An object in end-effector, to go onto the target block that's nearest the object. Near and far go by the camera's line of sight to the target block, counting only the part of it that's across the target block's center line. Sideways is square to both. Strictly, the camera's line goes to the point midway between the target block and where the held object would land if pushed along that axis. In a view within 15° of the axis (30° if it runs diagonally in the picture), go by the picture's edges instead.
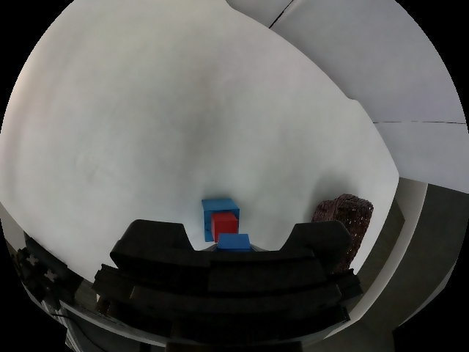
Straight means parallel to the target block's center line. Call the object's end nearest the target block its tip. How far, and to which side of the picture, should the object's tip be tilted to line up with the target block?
13° to the left
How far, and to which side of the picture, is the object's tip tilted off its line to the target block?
13° to the right
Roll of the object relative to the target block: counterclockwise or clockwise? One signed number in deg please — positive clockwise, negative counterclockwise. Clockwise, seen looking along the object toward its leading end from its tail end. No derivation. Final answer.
1
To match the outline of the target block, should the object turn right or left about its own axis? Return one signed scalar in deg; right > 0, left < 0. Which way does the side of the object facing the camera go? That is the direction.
-1
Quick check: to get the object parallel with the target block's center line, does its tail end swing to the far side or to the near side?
Far side
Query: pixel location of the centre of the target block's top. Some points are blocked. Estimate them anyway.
[226, 232]
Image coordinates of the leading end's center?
[233, 245]
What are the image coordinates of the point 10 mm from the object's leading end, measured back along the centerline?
[233, 250]
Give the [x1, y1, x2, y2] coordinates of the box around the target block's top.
[214, 220, 237, 243]
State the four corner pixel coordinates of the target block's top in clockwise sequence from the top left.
[214, 222], [237, 220], [237, 240], [214, 243]
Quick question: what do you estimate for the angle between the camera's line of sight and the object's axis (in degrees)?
32 deg
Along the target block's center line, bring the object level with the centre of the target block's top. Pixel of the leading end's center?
[226, 230]
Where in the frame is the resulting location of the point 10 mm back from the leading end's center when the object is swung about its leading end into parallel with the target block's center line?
[235, 250]
